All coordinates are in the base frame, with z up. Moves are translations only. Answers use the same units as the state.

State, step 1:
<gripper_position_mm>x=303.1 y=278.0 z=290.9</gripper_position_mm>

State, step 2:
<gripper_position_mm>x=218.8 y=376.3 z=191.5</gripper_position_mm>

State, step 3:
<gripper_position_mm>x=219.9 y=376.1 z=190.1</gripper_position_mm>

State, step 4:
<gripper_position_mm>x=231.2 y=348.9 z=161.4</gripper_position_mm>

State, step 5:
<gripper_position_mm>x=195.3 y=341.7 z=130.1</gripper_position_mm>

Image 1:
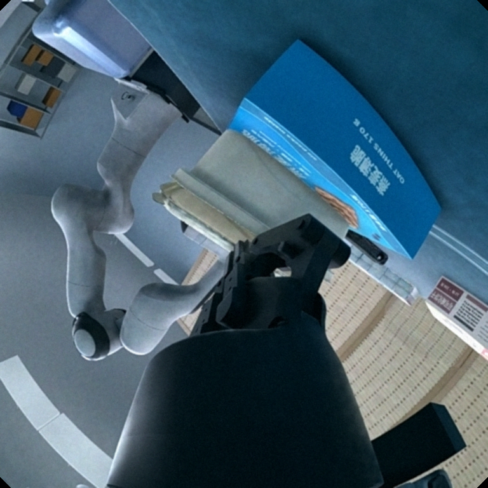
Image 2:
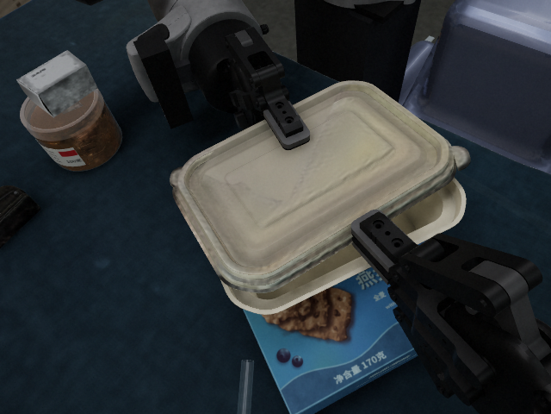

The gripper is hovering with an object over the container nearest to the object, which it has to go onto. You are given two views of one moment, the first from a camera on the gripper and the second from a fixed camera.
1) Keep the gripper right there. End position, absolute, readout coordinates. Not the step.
x=195.3 y=341.7 z=130.1

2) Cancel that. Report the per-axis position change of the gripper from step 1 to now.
x=-107.8 y=63.7 z=-160.8
